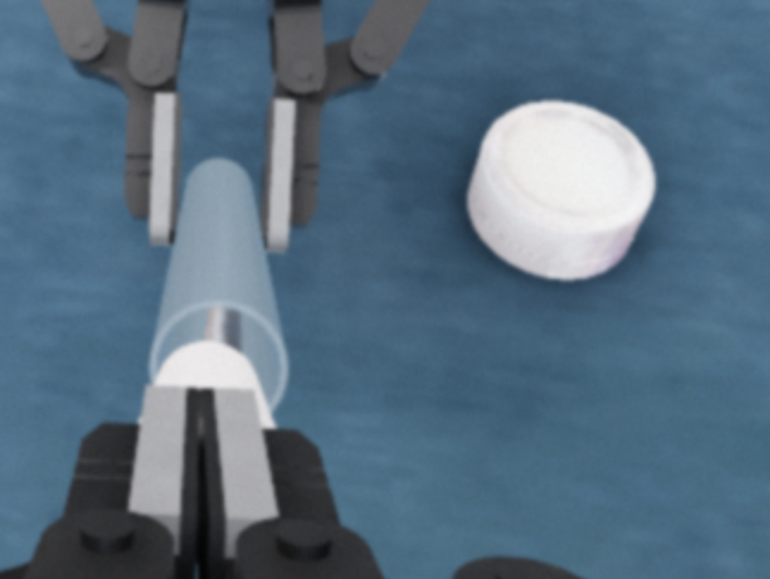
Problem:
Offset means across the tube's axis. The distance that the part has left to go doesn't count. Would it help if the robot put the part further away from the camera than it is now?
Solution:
No

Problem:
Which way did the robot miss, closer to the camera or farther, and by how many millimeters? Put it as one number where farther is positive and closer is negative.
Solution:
+1.6 mm

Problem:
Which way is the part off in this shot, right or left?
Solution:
It's off to the left.

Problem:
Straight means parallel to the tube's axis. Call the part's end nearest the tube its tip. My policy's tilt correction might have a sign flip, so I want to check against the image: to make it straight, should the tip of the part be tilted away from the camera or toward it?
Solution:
The tip should be tilted away from the camera.

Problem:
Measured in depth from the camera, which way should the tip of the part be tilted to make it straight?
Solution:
Away from the camera
